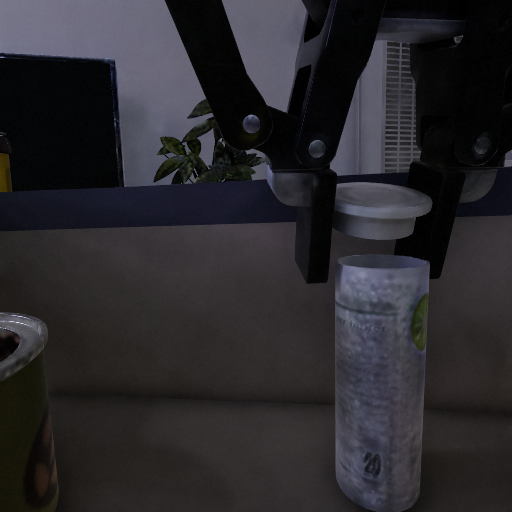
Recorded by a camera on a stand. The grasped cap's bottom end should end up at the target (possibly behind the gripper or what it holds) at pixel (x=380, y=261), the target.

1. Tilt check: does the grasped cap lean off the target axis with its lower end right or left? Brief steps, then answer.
Lower end at (370, 225)
10 mm back along its center line: (374, 196)
If it were straight, that would be at (370, 195)
The difference has a component of 3.7 px right
At about 3.15 px/mm, that's 3.7 / 3.15 = 1.2 mm
Its upper end leans asin(1.2 / 10) = 7° that way, so its lower end points left
So: left

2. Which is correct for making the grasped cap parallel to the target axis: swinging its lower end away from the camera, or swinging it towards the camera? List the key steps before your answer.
If it were straight, the grasped cap would be seen about 86° from end-on
It's seen about 72° from end-on
Its upper end leans 86 - 72 = 14° towards the camera, so its lower end points away from the camera
So: towards

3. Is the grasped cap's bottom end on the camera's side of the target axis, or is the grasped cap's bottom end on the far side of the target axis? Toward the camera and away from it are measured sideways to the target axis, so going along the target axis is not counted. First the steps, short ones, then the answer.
Lower end at (370, 225), target at (380, 261)
Gap along the axis ≈ 11.8 mm
Pushed straight in, it lands at (369, 259)
Its miss has a component of 1.5 px away from the camera
Scale that way ≈ 0.47 px/mm
Offset = 1.5 / 0.47 = 3.2 mm
So: far side

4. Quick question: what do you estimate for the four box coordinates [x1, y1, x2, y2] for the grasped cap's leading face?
[329, 213, 413, 239]

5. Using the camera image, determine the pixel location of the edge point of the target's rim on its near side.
(381, 268)

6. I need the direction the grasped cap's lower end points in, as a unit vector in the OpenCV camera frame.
[-0.01, 0.91, 0.41]
